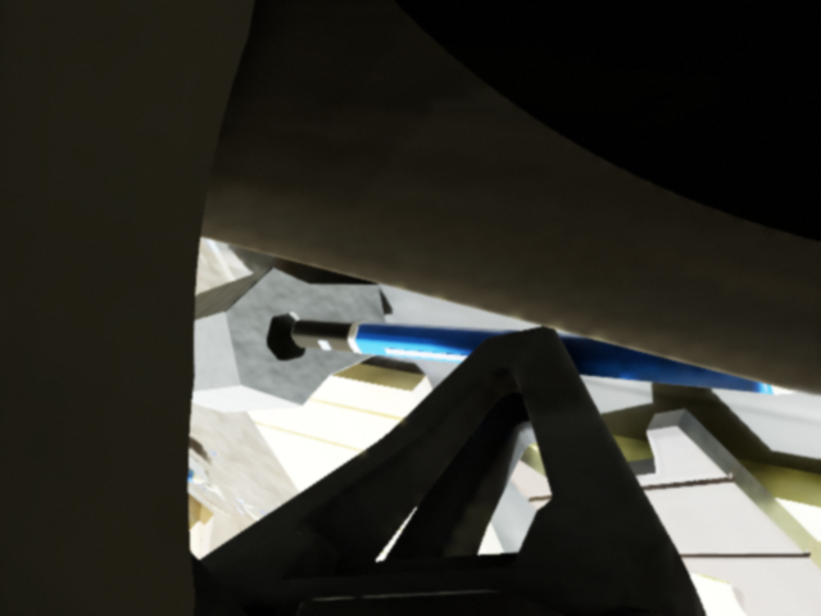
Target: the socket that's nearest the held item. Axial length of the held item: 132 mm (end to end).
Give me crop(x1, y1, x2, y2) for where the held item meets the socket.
crop(220, 260, 390, 430)
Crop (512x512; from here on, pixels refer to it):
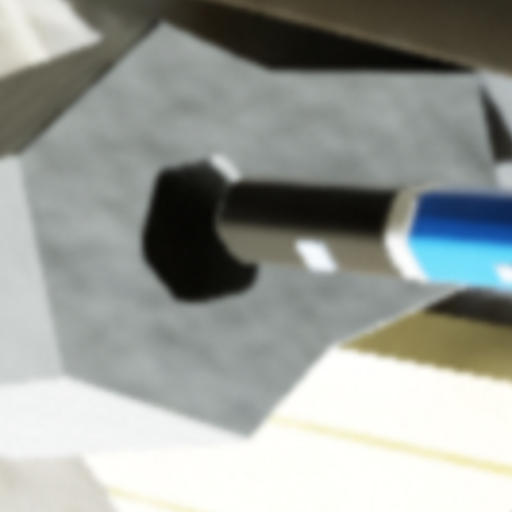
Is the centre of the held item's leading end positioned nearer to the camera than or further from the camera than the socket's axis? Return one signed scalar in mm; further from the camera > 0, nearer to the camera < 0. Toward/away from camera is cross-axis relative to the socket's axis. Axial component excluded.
-1.5
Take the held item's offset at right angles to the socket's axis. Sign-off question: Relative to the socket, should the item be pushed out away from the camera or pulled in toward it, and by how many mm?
Out away from the camera, 1.5 mm
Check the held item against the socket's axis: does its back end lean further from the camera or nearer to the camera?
Further
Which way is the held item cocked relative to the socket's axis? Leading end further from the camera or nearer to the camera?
Nearer
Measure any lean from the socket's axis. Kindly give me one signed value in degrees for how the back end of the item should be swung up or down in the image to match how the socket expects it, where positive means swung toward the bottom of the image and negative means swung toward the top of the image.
-10°
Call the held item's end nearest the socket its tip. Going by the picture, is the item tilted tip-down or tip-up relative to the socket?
tip-up
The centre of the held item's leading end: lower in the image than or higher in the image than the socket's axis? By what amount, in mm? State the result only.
0.6 mm higher
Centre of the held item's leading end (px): (241, 216)
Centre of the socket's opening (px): (205, 230)
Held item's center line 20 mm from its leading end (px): (395, 228)
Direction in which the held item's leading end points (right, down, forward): [-0.73, -0.03, 0.68]
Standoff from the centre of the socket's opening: 9.2 mm
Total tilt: 12°
